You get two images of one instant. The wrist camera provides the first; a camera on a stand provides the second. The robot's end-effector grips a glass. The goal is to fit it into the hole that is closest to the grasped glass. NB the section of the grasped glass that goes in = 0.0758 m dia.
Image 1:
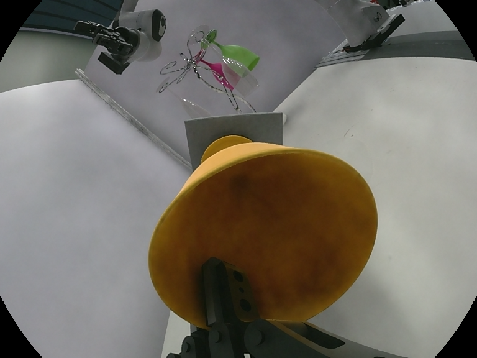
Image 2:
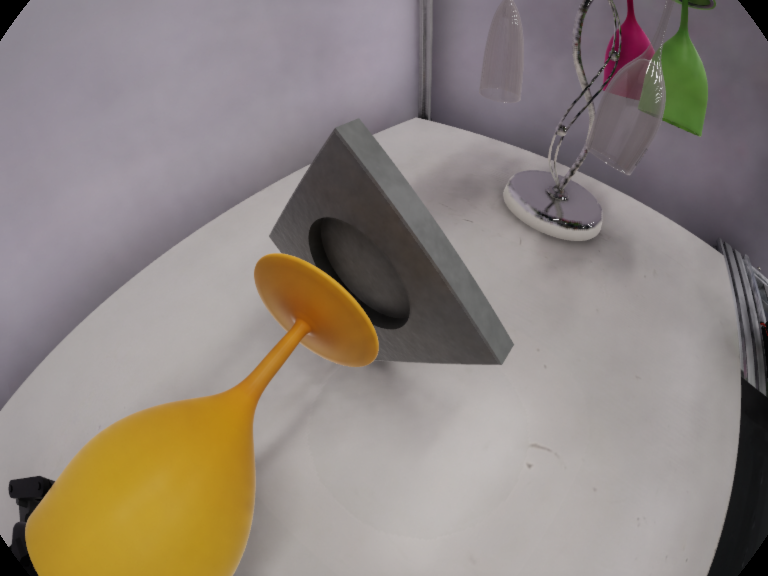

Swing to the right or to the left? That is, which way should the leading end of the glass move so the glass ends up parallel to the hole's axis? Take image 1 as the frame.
Right
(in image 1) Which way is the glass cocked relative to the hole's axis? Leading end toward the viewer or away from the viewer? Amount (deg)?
11° away
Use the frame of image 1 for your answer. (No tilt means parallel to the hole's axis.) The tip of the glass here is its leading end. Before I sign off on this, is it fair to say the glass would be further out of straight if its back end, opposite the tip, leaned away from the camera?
No
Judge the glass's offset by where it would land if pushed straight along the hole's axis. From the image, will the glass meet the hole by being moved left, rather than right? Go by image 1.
No
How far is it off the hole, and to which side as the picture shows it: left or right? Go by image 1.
1 mm to the left
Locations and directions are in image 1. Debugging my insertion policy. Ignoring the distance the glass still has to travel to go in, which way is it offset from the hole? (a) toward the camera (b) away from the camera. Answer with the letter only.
a
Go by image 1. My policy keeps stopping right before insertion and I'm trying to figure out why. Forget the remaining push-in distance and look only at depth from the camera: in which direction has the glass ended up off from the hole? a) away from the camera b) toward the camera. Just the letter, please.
b
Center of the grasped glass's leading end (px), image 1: [233, 168]
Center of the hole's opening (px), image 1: [233, 162]
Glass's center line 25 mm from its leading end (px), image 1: [235, 173]
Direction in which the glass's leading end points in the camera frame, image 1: [-0.12, -0.27, 0.96]
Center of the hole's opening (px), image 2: [354, 277]
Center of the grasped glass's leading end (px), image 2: [312, 314]
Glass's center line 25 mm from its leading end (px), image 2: [282, 350]
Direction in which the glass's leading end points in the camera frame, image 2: [0.46, -0.64, 0.61]
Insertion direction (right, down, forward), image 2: [0.63, -0.60, 0.49]
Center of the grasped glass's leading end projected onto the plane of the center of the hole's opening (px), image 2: [358, 274]
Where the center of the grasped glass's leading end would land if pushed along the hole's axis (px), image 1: [233, 158]
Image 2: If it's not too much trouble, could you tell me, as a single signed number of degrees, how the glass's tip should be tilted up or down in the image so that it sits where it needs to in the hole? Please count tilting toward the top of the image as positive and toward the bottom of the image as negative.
-8°
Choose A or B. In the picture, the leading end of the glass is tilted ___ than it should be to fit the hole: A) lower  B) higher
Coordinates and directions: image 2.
B
